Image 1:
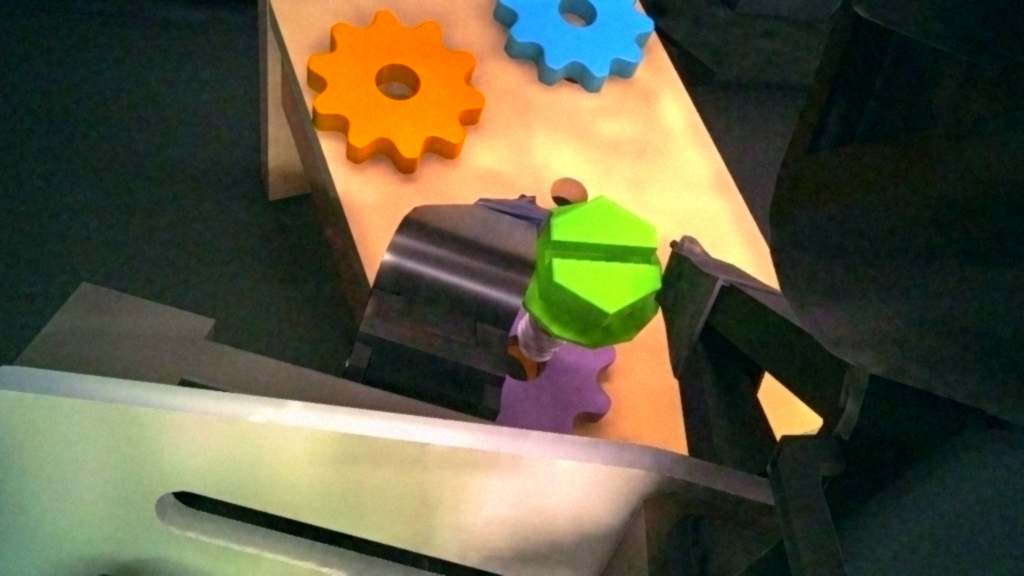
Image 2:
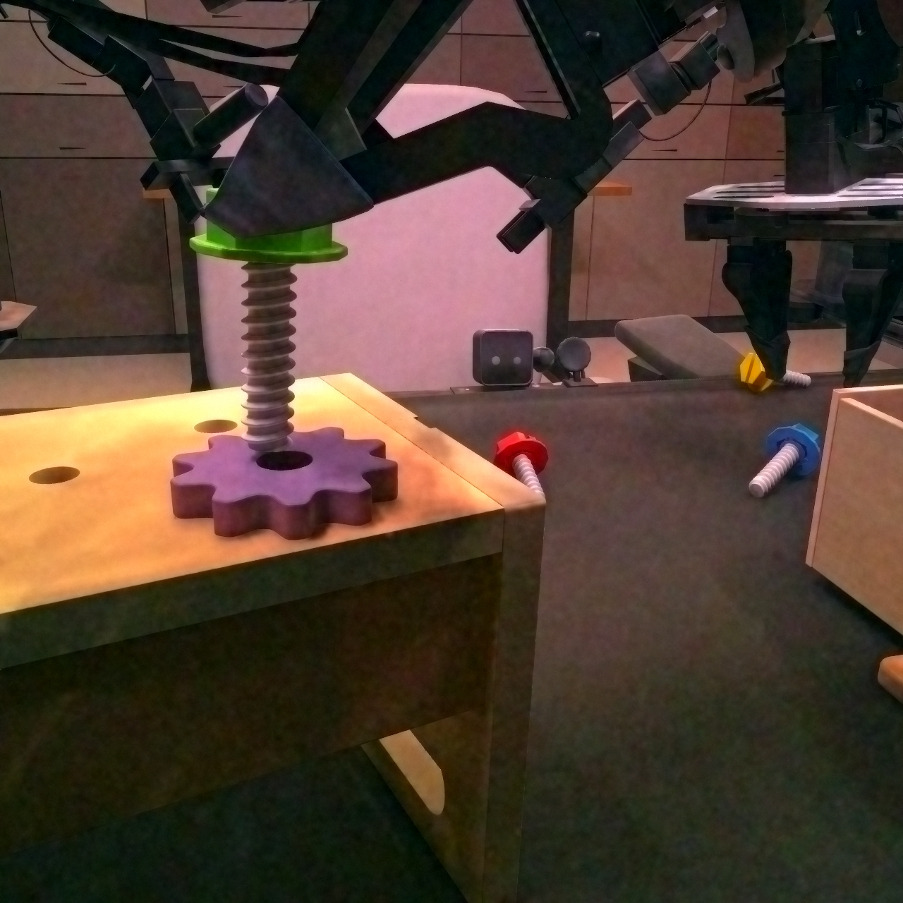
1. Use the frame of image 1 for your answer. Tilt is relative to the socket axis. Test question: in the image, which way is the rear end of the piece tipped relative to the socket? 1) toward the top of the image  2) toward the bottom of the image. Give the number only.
2
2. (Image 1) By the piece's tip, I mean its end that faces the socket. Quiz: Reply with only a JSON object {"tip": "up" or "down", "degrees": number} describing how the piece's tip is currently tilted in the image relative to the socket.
{"tip": "up", "degrees": 4}
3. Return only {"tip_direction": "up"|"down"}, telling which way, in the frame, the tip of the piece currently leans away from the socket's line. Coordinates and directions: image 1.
{"tip_direction": "up"}
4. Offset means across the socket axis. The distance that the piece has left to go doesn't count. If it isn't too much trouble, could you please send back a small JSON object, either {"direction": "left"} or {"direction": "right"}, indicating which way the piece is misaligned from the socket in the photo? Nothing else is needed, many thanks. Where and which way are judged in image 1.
{"direction": "right"}
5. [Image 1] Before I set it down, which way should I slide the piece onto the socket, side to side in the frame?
Left
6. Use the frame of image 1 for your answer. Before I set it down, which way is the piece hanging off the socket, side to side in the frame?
Right
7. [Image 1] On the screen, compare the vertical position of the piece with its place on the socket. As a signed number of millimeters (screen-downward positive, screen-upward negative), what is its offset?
-4 mm
